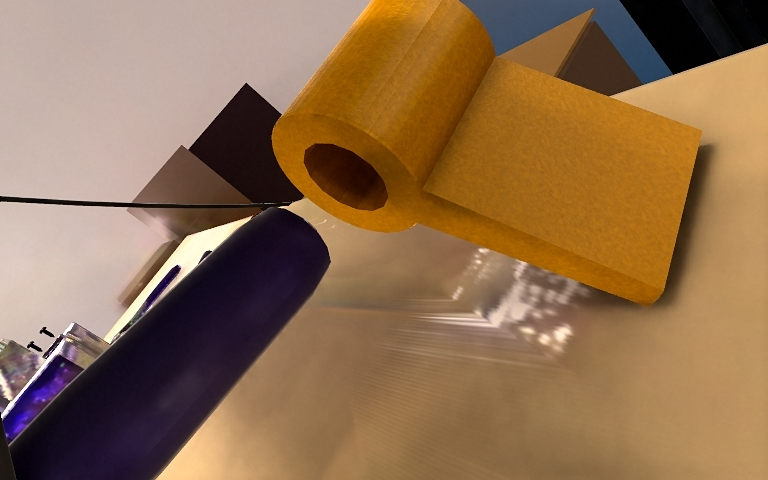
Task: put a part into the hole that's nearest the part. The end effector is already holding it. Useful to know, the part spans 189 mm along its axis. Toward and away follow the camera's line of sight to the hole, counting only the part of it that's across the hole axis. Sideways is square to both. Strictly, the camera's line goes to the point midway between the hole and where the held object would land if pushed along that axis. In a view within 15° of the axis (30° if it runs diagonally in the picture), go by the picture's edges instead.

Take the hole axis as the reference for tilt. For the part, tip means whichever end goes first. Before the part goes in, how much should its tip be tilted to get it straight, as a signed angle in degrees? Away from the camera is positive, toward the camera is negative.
-7°

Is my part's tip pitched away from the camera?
Yes.

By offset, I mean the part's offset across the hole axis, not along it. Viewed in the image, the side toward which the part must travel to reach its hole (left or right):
Right

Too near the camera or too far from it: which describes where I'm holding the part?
Too near the camera.

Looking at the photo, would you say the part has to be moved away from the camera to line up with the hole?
Yes

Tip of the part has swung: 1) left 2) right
2

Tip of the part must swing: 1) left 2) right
1

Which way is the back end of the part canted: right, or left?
It's canted left.
